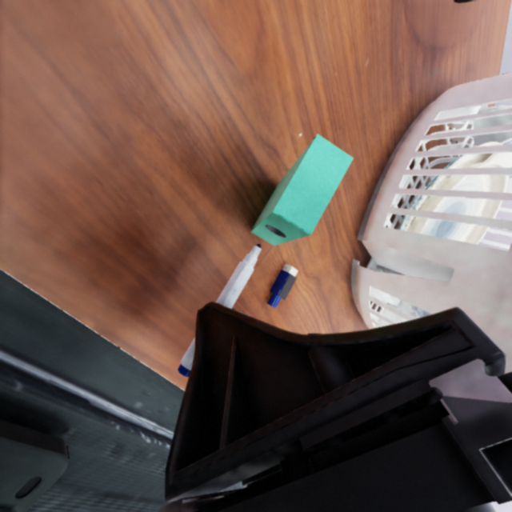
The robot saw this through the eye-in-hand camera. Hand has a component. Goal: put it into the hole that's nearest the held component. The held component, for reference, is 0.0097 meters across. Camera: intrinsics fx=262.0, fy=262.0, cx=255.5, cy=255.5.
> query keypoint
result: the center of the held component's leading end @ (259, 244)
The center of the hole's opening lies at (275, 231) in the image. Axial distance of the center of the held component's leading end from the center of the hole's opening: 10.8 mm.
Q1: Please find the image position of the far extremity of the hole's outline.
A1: (274, 233)
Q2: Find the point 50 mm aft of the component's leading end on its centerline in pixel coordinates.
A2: (216, 317)
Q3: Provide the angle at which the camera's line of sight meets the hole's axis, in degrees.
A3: 77.6 degrees
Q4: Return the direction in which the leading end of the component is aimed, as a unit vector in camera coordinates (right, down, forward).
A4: [0.50, -0.85, 0.16]
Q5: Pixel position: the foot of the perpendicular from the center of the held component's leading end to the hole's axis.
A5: (266, 247)
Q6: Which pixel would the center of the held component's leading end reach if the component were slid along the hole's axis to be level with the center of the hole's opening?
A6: (268, 229)
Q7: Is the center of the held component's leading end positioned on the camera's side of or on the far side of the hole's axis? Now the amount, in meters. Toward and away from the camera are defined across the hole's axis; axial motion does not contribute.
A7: Hard to tell from this view: somewhere between 0.0010 m to the camera's side and 0.0110 m to the far side. A closer look or another angle would help.
